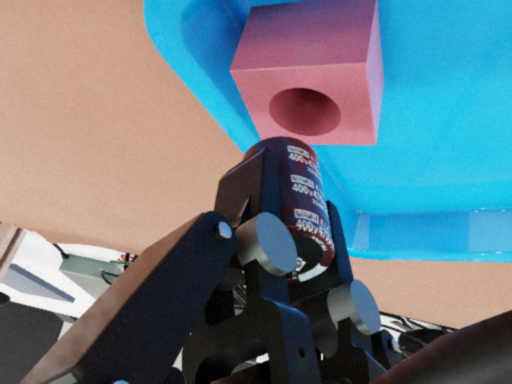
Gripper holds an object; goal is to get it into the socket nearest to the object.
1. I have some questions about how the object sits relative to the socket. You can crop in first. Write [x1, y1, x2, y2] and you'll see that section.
[120, 0, 410, 290]
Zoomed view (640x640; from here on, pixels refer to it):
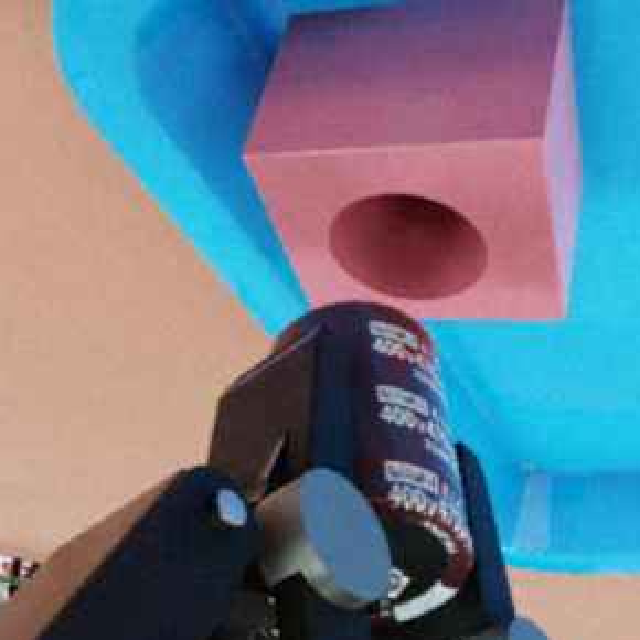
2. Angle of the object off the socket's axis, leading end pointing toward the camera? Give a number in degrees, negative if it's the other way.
-18
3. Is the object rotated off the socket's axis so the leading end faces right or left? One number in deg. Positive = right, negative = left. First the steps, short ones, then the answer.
Leading end at (351, 365)
20 mm back along its center line: (358, 443)
If it were straight, that would be at (328, 460)
The difference has a component of 25.2 px right
At about 5.81 px/mm, that's 25.2 / 5.81 = 4.3 mm
Its rear end leans asin(4.3 / 20) = 12° that way, so its leading end points left
Final answer: -12
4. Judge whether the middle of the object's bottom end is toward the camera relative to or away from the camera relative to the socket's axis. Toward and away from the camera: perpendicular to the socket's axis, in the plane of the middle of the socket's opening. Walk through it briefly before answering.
Leading end at (351, 365), socket at (406, 250)
Gap along the axis ≈ 31.6 mm
Pushed straight in, it lands at (383, 235)
Its miss has a component of 10.2 px toward the camera
Scale that way ≈ 3.22 px/mm
Offset = 10.2 / 3.22 = 3.2 mm
Final answer: toward
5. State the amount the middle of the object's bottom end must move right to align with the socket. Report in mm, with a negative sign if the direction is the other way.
5.2
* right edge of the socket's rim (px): (485, 268)
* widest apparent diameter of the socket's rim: 161 px
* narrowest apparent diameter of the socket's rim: 103 px
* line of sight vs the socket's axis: 51°
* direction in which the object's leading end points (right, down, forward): [-0.02, -0.70, 0.71]
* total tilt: 22°
